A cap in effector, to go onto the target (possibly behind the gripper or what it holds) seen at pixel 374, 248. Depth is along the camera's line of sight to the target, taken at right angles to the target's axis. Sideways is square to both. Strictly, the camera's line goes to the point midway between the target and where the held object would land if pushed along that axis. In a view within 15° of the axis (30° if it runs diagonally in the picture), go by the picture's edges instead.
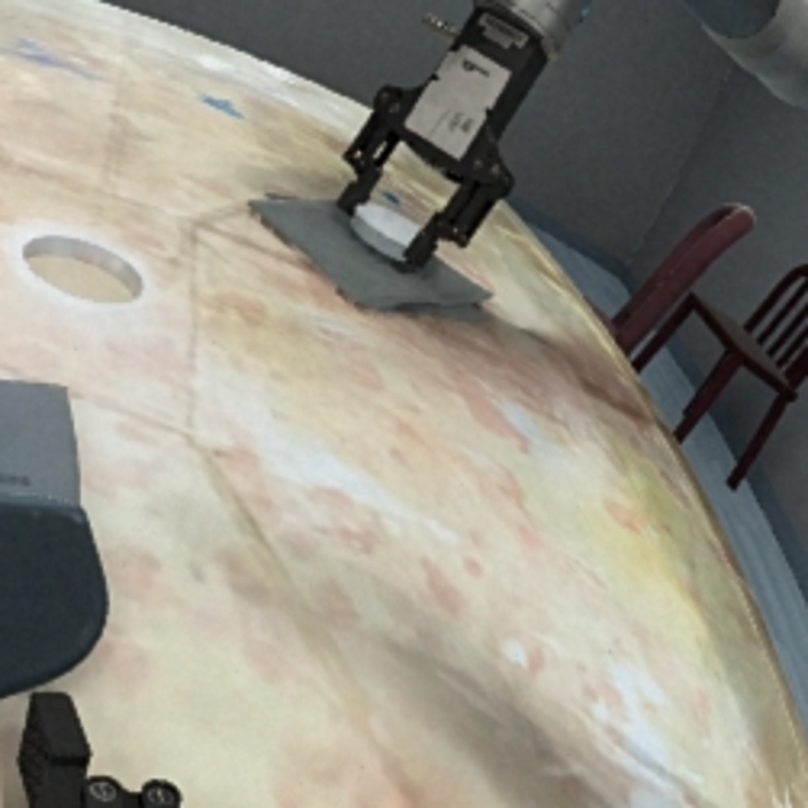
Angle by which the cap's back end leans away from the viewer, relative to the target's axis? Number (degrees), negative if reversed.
-3
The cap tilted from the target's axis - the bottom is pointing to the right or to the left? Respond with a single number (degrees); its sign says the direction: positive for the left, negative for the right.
-2
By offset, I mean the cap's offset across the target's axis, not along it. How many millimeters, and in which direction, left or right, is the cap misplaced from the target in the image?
5 mm, right
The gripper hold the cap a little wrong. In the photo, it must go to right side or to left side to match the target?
Left side
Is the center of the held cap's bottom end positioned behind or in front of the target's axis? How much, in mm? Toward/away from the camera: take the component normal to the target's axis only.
Can't tell exactly from this view: probably between 8 mm behind and 35 mm behind. I'd look again from closer, or from another side.
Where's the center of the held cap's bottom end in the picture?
(389, 240)
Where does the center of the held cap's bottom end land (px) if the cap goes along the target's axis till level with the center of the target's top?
(386, 246)
